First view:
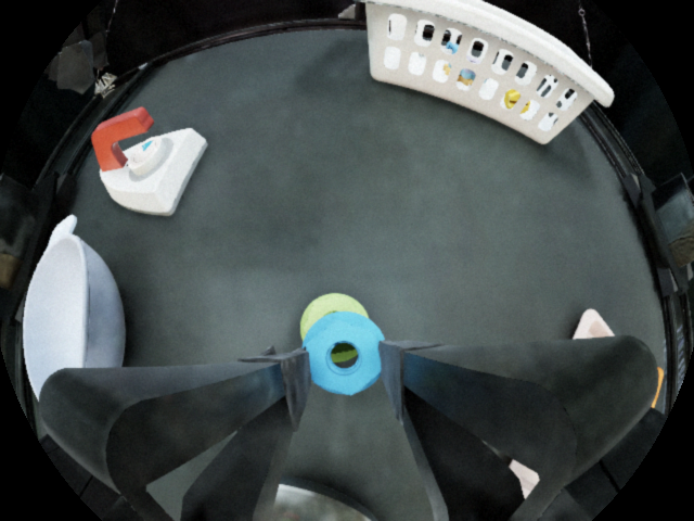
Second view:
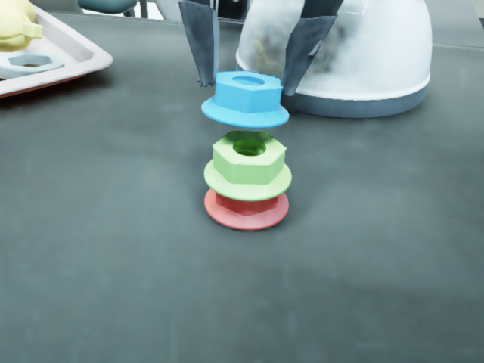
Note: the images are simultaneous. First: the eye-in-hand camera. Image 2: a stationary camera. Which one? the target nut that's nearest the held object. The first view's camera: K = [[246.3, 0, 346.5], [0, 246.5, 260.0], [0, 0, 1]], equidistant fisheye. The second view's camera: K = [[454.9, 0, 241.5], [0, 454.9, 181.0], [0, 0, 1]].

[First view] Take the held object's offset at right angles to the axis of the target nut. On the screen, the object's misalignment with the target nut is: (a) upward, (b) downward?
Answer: (b) downward
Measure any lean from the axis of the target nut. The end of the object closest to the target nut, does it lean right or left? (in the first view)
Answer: It leans right.
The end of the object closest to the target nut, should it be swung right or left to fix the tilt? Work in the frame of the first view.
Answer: It should be swung left.
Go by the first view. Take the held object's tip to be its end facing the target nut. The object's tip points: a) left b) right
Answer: b
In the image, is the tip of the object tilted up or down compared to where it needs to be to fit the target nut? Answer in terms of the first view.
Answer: up
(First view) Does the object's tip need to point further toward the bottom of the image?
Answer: Yes
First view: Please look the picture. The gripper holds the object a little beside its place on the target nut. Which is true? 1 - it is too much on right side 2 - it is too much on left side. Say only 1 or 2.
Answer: 1
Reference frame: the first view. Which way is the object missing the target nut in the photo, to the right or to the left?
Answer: It's missing it to the right.
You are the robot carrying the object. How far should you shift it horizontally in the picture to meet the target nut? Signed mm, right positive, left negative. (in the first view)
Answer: -4.1 mm
